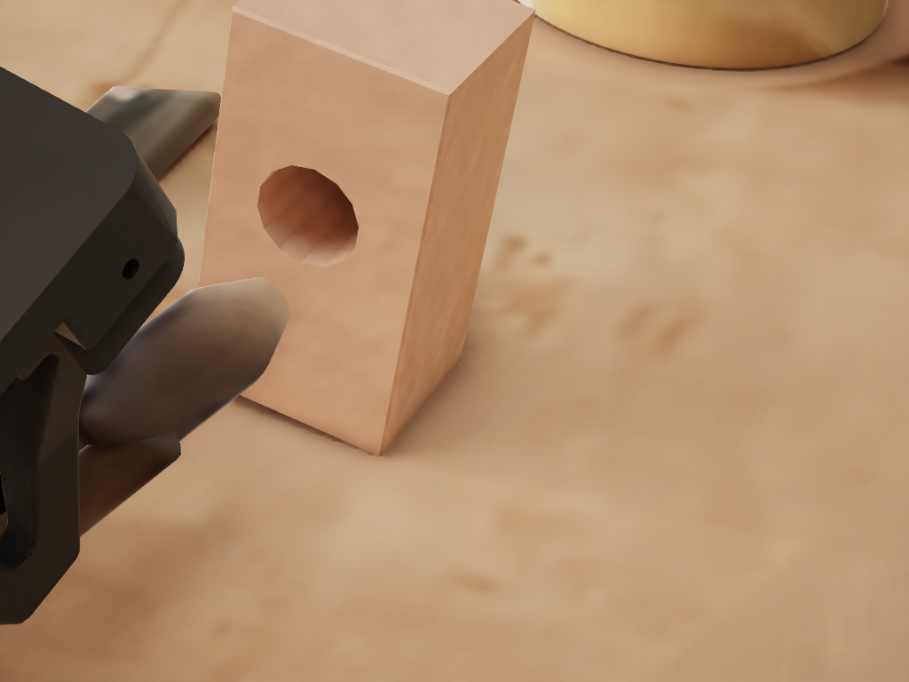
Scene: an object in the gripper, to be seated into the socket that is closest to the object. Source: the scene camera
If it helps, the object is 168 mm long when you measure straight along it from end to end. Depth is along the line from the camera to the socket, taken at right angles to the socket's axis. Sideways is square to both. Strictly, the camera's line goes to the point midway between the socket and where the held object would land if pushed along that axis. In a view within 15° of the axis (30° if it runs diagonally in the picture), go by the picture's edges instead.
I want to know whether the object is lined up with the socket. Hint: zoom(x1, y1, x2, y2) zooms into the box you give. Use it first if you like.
zoom(0, 0, 530, 530)
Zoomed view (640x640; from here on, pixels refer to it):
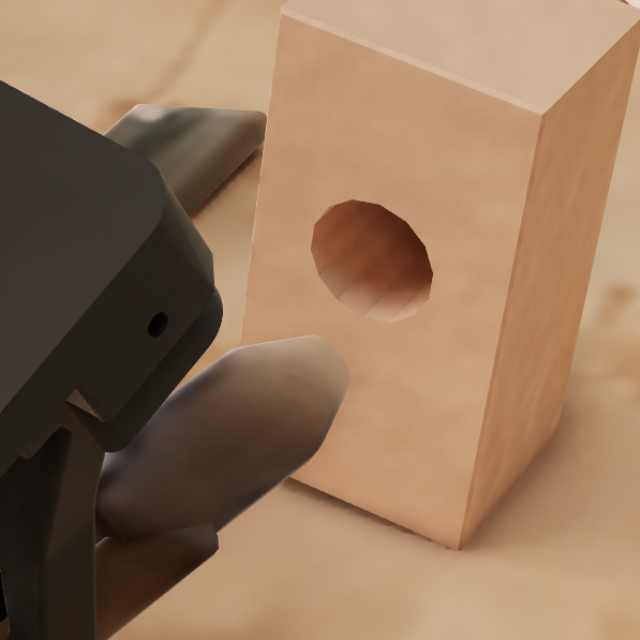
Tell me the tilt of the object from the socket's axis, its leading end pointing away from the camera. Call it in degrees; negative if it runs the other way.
-17
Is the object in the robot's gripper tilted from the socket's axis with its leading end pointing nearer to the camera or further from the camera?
nearer
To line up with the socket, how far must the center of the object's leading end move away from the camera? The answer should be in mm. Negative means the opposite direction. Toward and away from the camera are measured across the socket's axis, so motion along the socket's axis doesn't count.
+7.4
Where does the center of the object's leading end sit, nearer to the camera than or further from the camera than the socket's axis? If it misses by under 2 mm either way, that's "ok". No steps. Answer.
nearer
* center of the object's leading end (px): (326, 362)
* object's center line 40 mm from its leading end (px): (110, 531)
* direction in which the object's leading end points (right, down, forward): [0.63, -0.54, 0.55]
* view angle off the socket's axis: 41°
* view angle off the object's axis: 59°
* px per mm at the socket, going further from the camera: 5.3
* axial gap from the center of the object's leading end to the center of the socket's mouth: 30.1 mm
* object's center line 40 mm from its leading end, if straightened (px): (170, 519)
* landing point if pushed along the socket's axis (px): (426, 261)
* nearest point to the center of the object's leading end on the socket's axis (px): (268, 362)
